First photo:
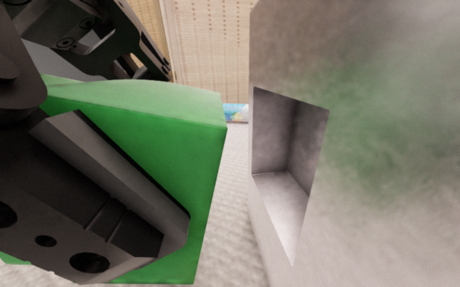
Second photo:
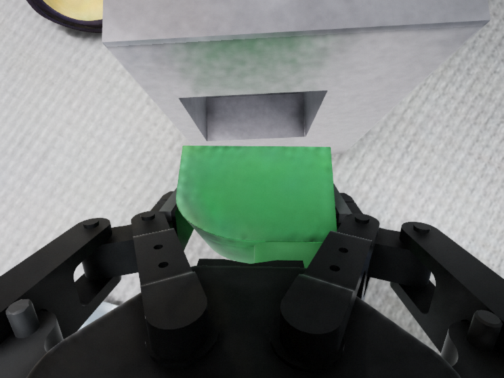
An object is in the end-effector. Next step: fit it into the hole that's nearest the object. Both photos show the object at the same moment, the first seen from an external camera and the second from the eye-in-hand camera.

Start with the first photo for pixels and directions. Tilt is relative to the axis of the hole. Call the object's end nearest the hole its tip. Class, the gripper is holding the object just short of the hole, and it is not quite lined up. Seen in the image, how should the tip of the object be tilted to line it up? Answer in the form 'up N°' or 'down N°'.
up 14°
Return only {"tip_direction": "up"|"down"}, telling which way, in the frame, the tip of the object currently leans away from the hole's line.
{"tip_direction": "down"}
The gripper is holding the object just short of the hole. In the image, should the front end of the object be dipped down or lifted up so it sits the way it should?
up
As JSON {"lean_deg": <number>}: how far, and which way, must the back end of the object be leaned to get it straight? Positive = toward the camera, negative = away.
{"lean_deg": -5}
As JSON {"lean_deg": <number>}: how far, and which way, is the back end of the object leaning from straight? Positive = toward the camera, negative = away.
{"lean_deg": 5}
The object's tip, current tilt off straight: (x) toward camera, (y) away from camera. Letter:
y
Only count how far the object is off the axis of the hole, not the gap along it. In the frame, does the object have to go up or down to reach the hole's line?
It has to go up in the frame.
